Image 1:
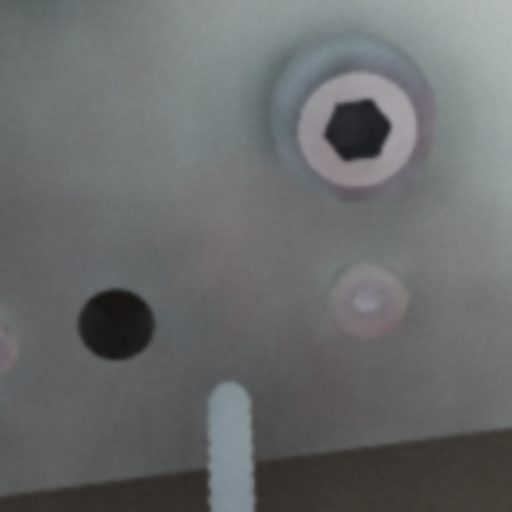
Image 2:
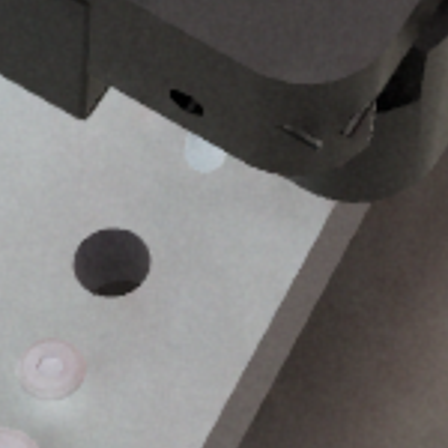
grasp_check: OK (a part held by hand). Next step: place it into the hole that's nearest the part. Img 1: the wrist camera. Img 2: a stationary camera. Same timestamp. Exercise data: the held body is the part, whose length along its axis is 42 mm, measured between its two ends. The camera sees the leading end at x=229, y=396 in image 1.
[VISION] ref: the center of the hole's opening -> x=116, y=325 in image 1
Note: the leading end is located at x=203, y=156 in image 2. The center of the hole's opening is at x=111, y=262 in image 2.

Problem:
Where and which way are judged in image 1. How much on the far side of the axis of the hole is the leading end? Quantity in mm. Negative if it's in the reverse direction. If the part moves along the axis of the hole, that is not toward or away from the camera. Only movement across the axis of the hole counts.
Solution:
2.9
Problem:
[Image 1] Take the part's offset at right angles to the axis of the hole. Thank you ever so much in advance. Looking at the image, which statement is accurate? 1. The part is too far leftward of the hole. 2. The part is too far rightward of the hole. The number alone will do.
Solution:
2
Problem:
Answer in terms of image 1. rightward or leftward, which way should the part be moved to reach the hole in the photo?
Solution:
leftward
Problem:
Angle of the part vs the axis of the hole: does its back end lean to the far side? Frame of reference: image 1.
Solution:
yes
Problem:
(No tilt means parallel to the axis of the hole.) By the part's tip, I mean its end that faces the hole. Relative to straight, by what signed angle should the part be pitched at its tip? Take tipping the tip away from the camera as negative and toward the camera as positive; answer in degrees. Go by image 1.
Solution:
-11°
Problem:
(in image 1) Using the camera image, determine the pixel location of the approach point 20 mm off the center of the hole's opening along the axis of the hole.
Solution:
x=103, y=440
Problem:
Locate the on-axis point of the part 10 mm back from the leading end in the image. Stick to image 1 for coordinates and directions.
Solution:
x=231, y=481
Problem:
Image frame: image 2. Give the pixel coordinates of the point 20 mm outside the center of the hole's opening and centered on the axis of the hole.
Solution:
x=89, y=141
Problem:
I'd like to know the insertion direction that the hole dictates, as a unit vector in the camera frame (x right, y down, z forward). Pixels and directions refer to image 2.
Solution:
[0.14, 0.43, 0.89]
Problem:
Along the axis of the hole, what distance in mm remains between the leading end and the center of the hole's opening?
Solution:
6.6 mm
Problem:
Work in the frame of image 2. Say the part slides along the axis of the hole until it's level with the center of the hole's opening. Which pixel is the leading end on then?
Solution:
x=209, y=196
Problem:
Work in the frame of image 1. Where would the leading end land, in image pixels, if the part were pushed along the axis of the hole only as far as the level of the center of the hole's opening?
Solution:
x=227, y=360
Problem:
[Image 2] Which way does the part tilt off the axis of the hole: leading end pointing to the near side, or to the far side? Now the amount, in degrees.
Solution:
Unclear from this view: probably between 10° to the near side and 25° to the far side. A closer look or another angle would help.
